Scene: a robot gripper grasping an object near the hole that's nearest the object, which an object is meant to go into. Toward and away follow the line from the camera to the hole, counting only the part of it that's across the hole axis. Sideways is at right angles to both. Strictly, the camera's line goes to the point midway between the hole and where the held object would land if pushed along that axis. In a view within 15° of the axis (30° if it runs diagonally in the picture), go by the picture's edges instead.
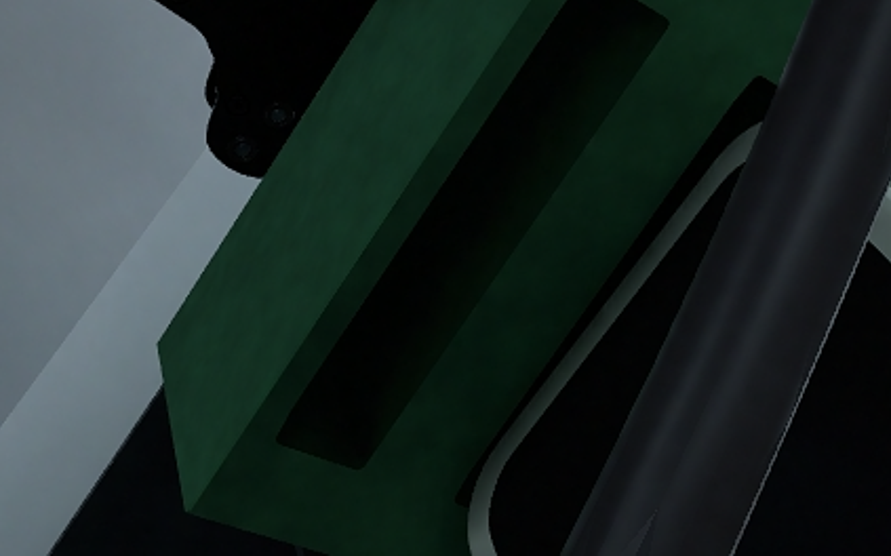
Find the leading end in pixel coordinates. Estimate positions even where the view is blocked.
(637, 319)
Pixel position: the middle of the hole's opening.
(634, 312)
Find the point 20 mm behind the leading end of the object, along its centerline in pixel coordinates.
(685, 396)
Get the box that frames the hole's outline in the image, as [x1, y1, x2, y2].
[449, 72, 827, 527]
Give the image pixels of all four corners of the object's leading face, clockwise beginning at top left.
(738, 124), (803, 167), (543, 499), (475, 467)
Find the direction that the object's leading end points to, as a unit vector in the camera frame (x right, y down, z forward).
[-0.27, -0.39, 0.88]
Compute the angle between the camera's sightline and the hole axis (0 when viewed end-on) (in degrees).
41
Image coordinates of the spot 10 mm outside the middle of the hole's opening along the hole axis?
(661, 351)
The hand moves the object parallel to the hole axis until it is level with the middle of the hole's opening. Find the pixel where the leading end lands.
(634, 315)
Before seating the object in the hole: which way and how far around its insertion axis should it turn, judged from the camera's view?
counterclockwise 2°
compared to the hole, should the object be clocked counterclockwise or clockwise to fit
counterclockwise
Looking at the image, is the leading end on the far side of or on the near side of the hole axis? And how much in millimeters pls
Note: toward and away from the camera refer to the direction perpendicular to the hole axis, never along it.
0.5 mm to the far side
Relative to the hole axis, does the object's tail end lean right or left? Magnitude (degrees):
2° left
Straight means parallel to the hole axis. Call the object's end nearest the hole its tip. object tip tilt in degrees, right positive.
2
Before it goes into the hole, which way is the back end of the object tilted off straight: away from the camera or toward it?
The back end is tilted 5° toward the camera.
